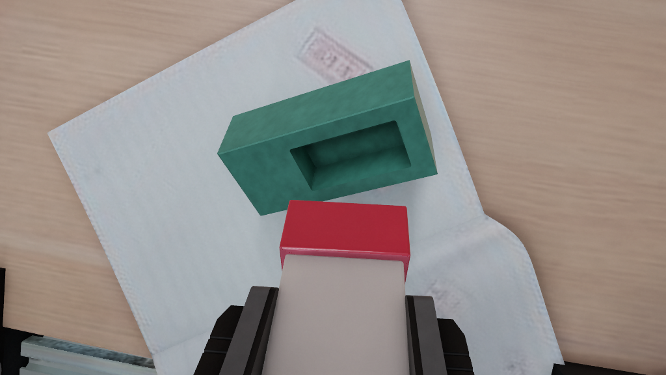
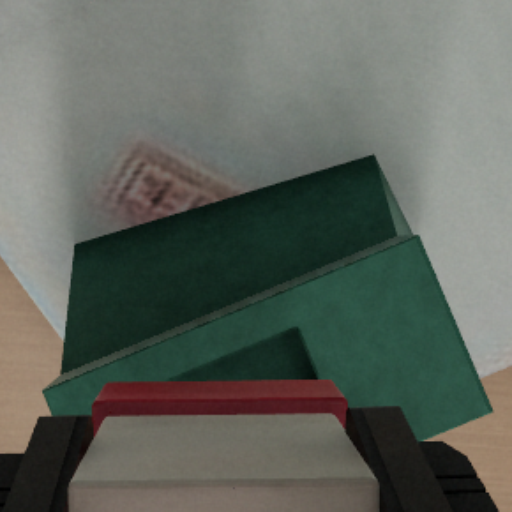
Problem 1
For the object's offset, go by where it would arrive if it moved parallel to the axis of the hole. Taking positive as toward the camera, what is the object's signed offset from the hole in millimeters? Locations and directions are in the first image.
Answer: -2 mm
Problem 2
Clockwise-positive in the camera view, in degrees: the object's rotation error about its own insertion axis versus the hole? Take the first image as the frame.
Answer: 22°
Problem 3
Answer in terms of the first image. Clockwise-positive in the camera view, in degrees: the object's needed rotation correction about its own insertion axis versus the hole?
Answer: -22°
